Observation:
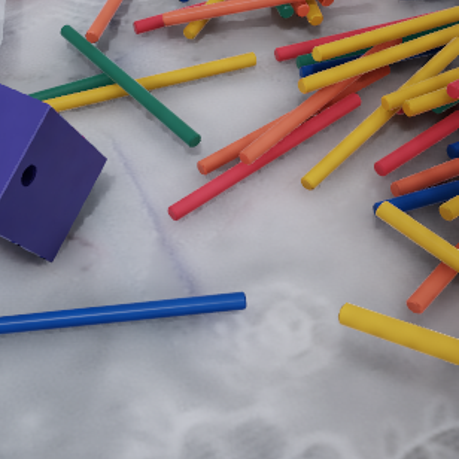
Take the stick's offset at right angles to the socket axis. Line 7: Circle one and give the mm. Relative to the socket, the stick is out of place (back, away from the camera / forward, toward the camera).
Back, away from the camera, 1 mm
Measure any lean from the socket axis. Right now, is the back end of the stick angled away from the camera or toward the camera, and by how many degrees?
Toward the camera, 11.7 degrees
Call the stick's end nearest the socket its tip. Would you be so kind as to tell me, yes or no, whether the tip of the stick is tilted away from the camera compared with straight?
Yes
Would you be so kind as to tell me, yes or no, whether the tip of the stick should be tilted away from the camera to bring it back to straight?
No
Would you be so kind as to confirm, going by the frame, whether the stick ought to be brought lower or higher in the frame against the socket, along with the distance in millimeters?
Lower, 3 mm
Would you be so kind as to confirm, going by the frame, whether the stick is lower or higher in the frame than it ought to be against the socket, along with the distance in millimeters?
Higher, 3 mm
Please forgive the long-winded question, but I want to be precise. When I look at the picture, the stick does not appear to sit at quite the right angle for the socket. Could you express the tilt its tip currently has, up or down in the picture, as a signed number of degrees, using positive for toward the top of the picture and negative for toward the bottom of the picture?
-6.7°
